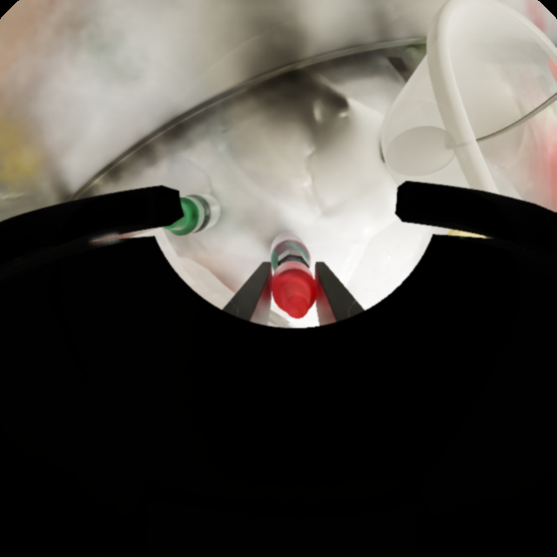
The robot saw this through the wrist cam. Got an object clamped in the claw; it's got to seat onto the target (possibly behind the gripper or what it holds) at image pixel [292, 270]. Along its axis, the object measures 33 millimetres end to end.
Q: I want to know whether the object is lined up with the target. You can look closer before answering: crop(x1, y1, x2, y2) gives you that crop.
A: crop(240, 220, 340, 320)
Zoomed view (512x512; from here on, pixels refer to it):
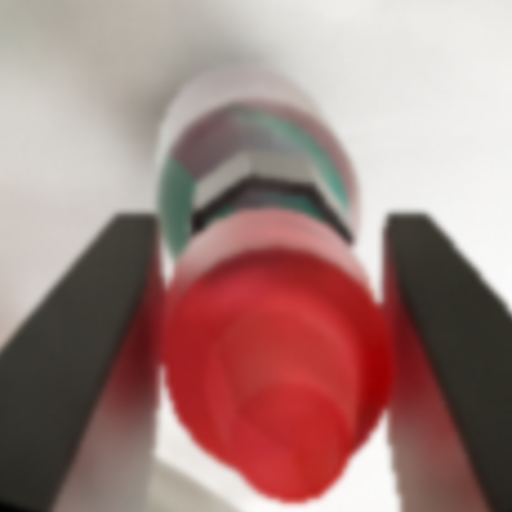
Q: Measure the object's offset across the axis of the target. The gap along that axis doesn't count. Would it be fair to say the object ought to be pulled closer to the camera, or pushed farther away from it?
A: pulled
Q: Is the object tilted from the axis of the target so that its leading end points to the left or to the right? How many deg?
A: right, 1°
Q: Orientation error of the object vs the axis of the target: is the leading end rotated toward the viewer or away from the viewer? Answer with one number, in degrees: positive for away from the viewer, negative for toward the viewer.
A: 1
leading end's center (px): (270, 315)
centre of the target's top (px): (267, 258)
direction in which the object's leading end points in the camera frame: [0.04, -0.28, 0.96]
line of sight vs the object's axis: 17°
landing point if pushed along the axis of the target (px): (269, 308)
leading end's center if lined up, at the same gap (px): (268, 264)
